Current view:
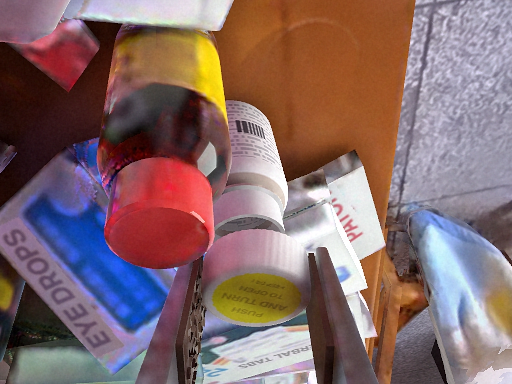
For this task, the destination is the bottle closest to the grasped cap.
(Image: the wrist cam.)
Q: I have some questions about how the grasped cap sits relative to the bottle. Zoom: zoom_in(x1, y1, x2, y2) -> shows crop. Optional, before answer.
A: zoom_in(180, 170, 340, 330)
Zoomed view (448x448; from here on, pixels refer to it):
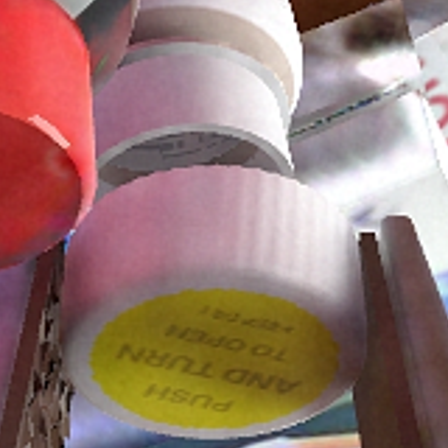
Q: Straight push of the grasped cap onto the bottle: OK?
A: Not yet. Tilt the grasped cap's tail end 7° to the right, pivoting on its leading end. Move the grasped cap 2.4 mm to the left and 2.2 mm further from the camera. Then guide it straight on.
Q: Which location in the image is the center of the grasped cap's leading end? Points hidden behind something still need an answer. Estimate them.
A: (212, 262)
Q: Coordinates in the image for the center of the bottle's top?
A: (183, 203)
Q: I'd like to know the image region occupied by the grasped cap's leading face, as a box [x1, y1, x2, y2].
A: [65, 164, 359, 345]
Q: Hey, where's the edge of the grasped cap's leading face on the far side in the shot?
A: (226, 345)
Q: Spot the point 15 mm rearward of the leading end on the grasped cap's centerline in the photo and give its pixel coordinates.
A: (214, 363)
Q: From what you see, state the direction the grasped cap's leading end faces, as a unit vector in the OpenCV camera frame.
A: [-0.01, -0.69, 0.72]
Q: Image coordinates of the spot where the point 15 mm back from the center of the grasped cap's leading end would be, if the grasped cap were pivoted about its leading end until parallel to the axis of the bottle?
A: (230, 362)
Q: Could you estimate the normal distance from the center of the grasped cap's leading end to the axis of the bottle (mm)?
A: 3.3 mm
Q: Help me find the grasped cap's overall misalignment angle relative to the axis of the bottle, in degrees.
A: 7°
